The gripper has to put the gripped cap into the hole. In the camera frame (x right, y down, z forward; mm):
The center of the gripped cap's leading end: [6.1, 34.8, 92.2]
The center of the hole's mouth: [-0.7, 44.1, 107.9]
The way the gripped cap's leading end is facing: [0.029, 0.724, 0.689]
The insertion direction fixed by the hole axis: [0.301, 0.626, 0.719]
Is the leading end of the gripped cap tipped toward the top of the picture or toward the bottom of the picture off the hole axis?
down

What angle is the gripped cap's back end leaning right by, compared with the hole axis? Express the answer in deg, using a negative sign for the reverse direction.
15.7

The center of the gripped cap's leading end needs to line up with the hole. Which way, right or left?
left
